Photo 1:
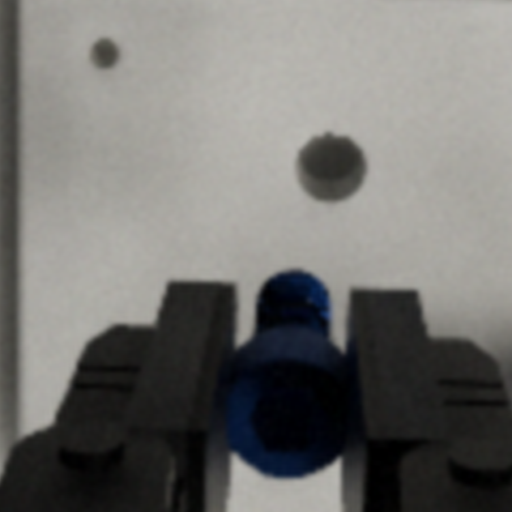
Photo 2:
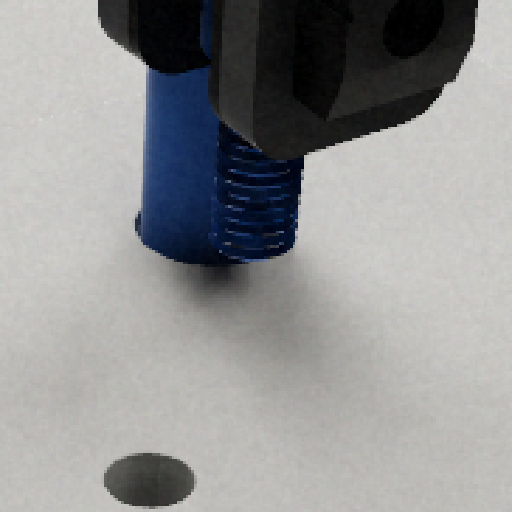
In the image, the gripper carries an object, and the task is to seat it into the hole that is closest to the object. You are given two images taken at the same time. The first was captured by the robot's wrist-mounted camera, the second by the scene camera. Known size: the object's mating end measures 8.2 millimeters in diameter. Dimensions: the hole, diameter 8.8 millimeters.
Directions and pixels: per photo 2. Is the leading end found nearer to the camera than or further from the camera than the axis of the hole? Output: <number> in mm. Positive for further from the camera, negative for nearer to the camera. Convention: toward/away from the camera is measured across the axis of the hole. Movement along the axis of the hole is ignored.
+1.1
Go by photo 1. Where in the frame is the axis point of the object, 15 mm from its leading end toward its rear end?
(290, 360)
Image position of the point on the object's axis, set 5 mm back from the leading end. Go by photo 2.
(256, 195)
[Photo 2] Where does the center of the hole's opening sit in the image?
(149, 479)
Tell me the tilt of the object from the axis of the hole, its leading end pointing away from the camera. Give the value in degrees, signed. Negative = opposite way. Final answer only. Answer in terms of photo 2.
0
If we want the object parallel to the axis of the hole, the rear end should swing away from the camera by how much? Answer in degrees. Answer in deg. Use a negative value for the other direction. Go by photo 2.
0
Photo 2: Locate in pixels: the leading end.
(252, 241)
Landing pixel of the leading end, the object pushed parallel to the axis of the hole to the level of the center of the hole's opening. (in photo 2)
(237, 476)
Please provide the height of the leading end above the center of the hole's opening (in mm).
27.2
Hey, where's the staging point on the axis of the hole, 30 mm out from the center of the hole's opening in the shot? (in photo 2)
(161, 216)
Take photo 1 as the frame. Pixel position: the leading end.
(293, 303)
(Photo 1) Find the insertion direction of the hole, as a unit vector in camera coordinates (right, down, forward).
[0.03, -0.27, 0.96]
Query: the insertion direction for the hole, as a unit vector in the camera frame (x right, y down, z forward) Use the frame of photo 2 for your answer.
[-0.08, 0.88, 0.48]
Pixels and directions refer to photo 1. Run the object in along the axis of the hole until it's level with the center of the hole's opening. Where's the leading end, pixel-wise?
(295, 223)
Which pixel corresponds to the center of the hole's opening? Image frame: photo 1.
(330, 168)
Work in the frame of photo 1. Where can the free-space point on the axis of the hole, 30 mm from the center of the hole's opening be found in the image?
(333, 249)
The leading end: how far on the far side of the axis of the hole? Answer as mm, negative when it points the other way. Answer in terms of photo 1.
+7.4
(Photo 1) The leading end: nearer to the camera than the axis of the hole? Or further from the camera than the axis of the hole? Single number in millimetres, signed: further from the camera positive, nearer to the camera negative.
+7.4
